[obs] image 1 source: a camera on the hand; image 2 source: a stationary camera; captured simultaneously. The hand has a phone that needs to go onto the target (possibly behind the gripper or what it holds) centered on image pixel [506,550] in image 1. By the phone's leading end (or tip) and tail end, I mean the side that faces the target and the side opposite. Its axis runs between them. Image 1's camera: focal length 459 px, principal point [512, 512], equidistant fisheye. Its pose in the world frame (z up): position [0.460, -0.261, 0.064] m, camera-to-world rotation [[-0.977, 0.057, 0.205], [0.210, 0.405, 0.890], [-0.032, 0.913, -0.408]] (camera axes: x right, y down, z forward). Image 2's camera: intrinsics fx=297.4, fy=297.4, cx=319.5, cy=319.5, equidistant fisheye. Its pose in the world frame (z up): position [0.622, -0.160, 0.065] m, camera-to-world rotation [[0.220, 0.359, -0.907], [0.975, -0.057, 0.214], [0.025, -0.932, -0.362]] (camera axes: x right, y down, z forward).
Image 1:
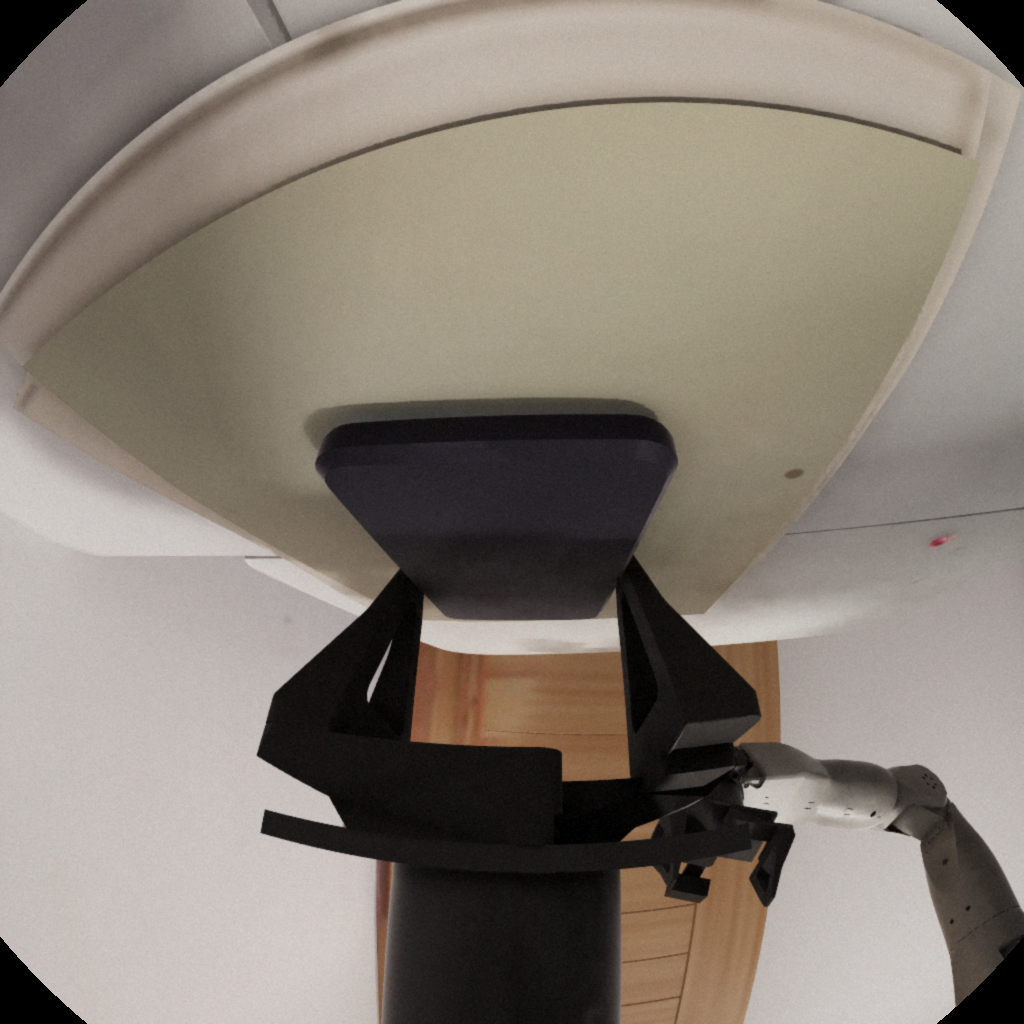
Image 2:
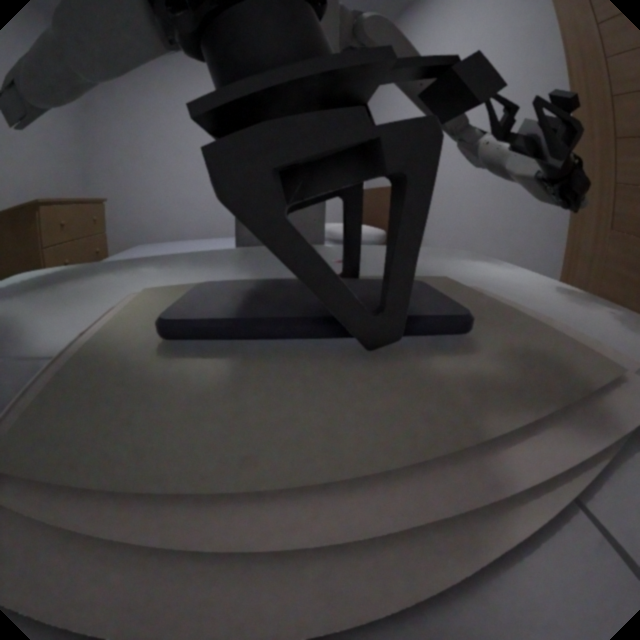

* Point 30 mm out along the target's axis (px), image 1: [503, 639]
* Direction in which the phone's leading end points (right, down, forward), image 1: [0.02, -0.91, 0.42]
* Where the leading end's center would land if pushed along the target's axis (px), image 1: [512, 537]

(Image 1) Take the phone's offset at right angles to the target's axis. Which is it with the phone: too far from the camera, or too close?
Too close to the camera, 12.7 mm.

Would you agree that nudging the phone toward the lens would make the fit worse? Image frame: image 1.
Yes
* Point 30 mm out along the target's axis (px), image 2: [345, 258]
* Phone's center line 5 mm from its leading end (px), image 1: [511, 563]
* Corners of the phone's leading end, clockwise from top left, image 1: [310, 421], [680, 410], [598, 599], [446, 600]
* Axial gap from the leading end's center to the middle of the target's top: 3.3 mm
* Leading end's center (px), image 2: [315, 311]
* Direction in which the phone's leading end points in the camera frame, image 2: [-0.01, 0.94, 0.35]
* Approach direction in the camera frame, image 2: [-0.03, 0.93, 0.36]

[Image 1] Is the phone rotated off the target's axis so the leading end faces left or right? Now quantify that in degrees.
1° left
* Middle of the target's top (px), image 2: [342, 320]
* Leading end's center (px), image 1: [511, 547]

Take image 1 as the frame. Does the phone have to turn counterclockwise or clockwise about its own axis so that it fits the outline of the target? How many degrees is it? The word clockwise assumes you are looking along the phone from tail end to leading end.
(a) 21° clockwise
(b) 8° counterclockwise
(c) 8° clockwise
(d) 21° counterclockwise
b

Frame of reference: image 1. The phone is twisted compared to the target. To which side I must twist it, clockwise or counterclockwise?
Counterclockwise
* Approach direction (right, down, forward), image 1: [0.03, -0.91, 0.41]
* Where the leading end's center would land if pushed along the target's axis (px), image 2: [315, 318]

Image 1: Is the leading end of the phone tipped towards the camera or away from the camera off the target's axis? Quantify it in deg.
1° away
